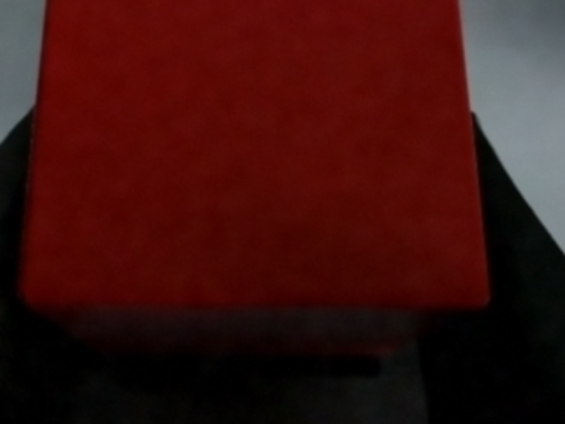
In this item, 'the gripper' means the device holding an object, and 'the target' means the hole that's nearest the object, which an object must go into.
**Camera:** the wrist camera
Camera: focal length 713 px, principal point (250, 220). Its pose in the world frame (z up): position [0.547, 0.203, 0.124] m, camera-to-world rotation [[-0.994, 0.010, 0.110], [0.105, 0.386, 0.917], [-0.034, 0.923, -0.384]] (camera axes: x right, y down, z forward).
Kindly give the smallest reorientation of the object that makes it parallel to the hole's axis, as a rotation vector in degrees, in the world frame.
[5, -1, -1]
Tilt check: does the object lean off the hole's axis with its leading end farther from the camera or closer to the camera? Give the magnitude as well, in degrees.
5 degrees farther
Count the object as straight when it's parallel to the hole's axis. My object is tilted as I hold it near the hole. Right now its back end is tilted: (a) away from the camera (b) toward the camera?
b
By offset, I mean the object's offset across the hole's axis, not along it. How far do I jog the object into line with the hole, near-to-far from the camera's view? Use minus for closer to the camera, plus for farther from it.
-0.8 mm
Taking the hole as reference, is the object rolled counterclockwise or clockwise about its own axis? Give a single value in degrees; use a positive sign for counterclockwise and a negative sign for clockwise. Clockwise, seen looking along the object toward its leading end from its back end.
1
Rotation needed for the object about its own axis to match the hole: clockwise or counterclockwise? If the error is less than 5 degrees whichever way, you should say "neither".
neither
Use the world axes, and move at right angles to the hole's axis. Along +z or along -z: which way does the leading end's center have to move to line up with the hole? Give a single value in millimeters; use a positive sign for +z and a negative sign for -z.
0.8
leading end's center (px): (244, 216)
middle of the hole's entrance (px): (239, 237)
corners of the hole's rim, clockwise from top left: (115, 114), (367, 123), (380, 377), (89, 370)
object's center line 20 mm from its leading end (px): (246, 176)
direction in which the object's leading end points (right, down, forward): [-0.03, 0.30, 0.95]
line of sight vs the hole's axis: 21 degrees
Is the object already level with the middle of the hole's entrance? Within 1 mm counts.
no
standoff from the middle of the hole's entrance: 8.6 mm
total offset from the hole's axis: 1.0 mm
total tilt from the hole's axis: 5 degrees
